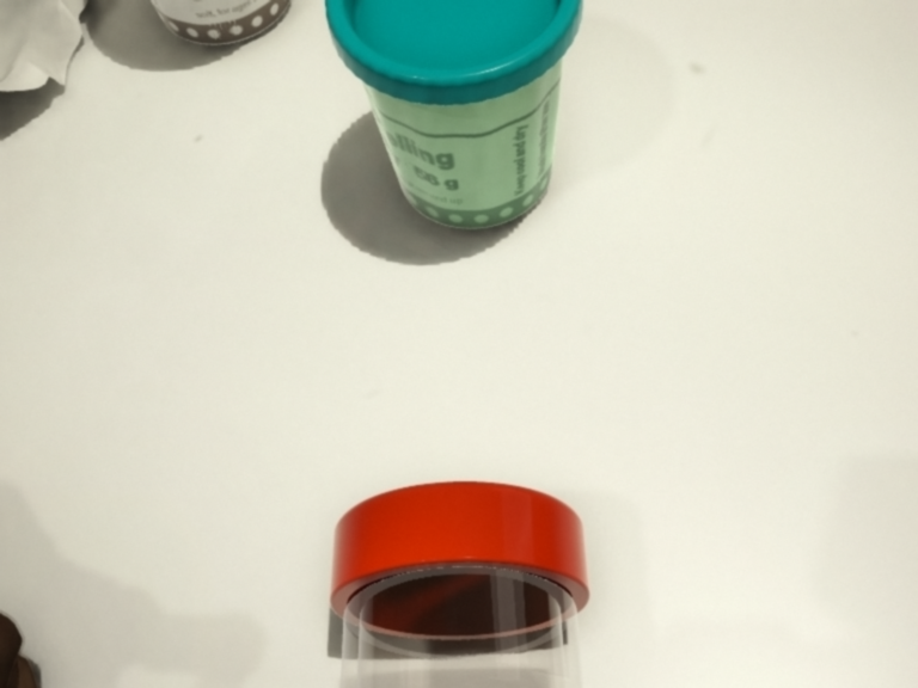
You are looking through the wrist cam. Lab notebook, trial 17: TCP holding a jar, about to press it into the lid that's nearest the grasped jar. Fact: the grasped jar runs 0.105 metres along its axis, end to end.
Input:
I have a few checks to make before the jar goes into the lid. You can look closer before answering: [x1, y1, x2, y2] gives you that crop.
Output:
[260, 198, 750, 688]
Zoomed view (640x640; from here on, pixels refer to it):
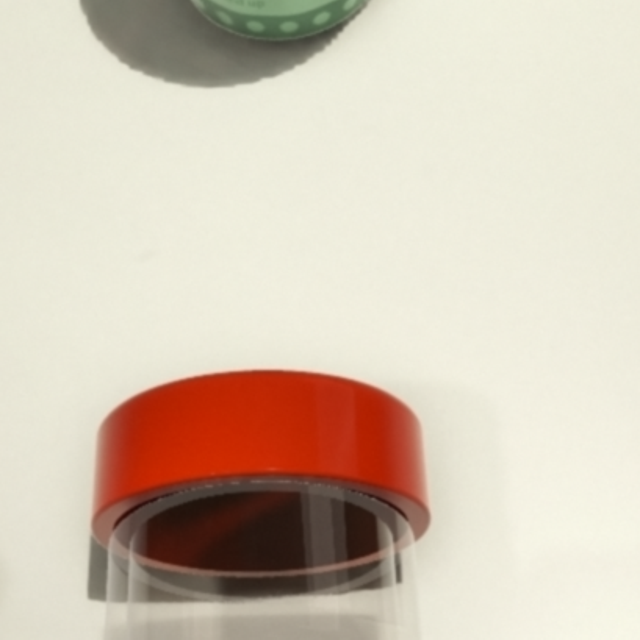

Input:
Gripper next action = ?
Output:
Swing the jar's rear end 7° to the far side, pivoting on its leading end. Shift the jar 6 mm to the far side. Then guide it straight in.

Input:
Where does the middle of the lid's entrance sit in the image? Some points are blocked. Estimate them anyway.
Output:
(260, 529)

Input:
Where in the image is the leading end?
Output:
(261, 545)

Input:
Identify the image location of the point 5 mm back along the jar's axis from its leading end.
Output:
(262, 584)

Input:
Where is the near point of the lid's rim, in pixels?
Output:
(259, 481)

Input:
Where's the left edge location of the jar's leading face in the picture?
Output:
(108, 548)

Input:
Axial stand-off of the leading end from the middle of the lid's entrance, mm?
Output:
4 mm

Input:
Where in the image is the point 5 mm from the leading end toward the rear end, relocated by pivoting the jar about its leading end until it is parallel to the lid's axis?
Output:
(262, 585)

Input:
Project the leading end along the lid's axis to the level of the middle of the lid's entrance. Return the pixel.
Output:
(260, 515)
